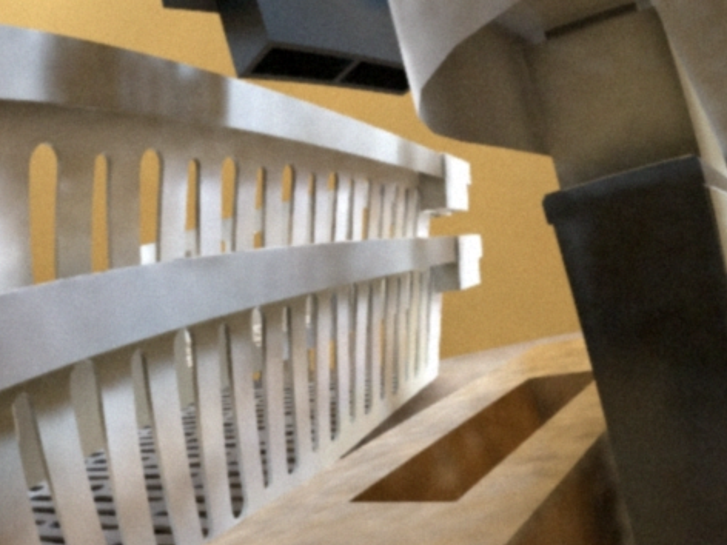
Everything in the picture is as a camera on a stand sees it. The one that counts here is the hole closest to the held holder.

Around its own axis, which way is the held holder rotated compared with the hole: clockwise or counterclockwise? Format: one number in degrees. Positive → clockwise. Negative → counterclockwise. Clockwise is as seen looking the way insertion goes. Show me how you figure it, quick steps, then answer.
Across its leading end, its midline runs from [330, 86] to [364, 55]
Matched to the hole, that would run from [328, 86] to [365, 55]
So it's rolled about 4° clockwise
=> +4
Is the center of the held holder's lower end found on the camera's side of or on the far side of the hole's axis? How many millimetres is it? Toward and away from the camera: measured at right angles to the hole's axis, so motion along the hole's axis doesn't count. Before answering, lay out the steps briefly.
Leading end at [346, 71], hole at [503, 421]
Gap along the axis ≈ 63.2 mm
Pushed straight in, it lands at [434, 425]
Its miss has a component of 13.8 px away from the camera
Scale that way ≈ 1.49 px/mm
Offset = 13.8 / 1.49 = 9.3 mm
=> 9.3 mm to the far side
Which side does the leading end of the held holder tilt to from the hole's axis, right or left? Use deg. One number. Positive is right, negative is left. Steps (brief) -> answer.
Leading end at [346, 71]
10 mm back along its center line: [330, 28]
If it were straight, that would be at [336, 22]
The difference has a component of 7.9 px left
At about 5.87 px/mm, that's 7.9 / 5.87 = 1.3 mm
Its upper end leans asin(1.3 / 10) = 7° that way, so its leading end points right
=> +7
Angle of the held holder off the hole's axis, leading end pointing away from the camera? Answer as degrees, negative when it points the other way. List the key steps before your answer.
Leading end at [346, 71]
10 mm back along its center line: [330, 28]
If it were straight, that would be at [336, 22]
The difference has a component of 3.3 px away from the camera
At about 2.45 px/mm, that's 3.3 / 2.45 = 1.3 mm
Its upper end leans asin(1.3 / 10) = 7° that way, so its leading end points towards the camera
=> -7
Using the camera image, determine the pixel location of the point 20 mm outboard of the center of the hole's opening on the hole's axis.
[472, 295]
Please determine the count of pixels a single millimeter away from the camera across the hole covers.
1.7
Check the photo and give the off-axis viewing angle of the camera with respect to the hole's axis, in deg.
75
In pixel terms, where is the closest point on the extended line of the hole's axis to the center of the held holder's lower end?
[409, 33]
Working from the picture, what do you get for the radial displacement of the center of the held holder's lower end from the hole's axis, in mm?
14.4
